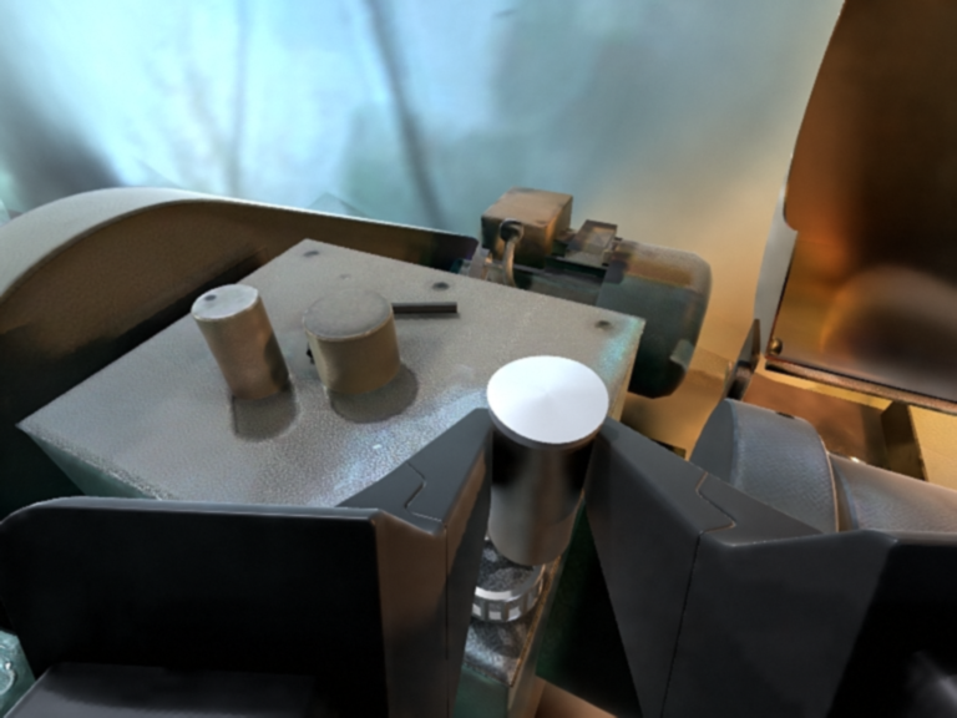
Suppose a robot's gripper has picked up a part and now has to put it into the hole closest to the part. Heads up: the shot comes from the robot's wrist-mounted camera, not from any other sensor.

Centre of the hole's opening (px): (497, 551)
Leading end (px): (529, 526)
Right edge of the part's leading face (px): (570, 530)
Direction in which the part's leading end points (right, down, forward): [0.00, 0.75, 0.66]
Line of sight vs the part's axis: 30 degrees
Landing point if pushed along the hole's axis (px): (527, 550)
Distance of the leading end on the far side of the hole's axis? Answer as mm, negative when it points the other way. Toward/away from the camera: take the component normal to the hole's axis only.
+1
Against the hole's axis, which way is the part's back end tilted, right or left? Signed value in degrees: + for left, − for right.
-1
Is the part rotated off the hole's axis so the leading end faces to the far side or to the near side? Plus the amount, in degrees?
Far side, 1 degree
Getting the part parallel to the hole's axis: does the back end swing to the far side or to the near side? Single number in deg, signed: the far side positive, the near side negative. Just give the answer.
+1
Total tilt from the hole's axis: 1 degree
